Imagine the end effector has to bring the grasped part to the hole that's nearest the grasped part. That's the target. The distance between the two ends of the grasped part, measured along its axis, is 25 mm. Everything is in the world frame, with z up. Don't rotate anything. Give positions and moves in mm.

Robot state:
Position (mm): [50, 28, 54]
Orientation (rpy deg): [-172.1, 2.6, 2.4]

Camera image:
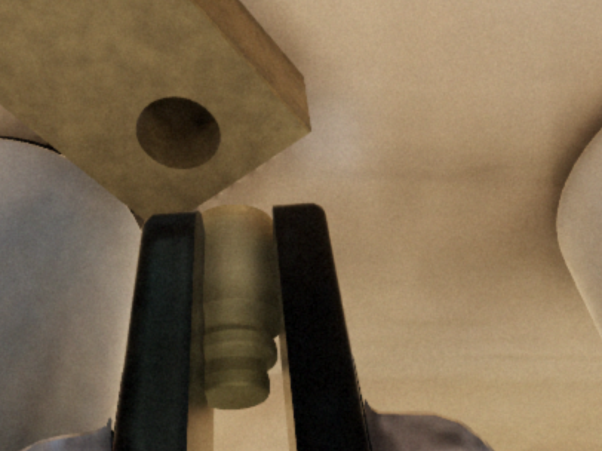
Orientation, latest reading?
[-172.1, 2.6, 2.4]
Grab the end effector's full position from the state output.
[50, 28, 54]
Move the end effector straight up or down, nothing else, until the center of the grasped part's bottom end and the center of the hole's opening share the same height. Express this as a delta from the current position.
[0, 0, -25]
